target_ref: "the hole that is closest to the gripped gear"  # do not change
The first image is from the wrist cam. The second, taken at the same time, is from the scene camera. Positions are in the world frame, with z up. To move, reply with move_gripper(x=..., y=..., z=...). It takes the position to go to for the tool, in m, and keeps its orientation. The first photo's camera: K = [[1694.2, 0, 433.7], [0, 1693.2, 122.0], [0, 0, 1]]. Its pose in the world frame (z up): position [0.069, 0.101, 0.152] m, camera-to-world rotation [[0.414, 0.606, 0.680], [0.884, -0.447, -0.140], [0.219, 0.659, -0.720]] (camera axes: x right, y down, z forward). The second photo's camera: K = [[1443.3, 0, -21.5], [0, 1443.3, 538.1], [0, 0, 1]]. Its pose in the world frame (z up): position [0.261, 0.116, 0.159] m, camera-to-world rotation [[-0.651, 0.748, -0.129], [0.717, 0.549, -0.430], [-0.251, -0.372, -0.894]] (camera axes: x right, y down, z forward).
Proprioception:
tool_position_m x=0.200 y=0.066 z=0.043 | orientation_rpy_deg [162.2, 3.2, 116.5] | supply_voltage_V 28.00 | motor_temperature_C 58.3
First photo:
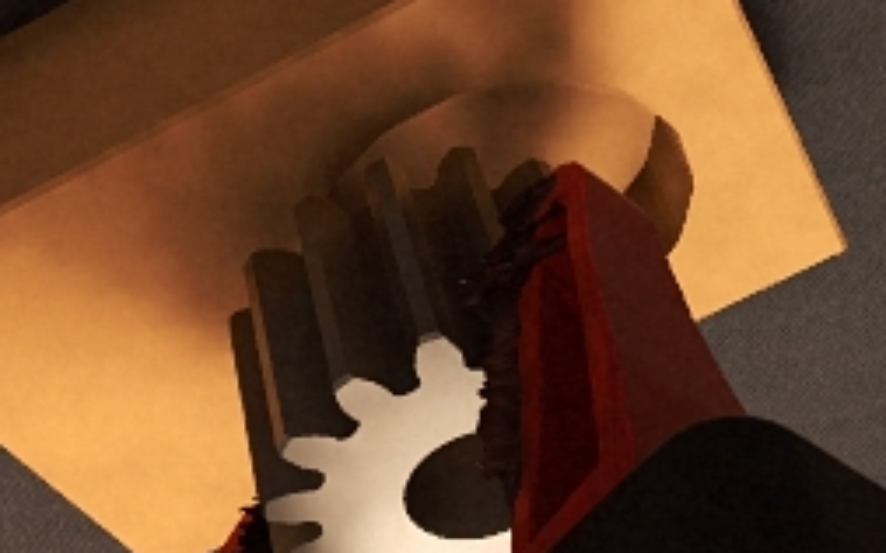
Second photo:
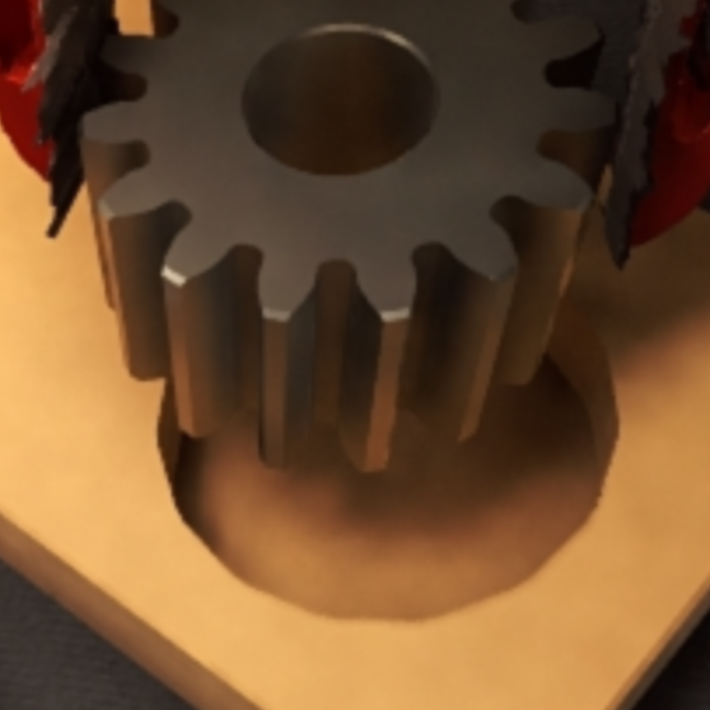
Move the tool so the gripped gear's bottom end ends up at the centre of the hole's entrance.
move_gripper(x=0.205, y=0.076, z=0.034)
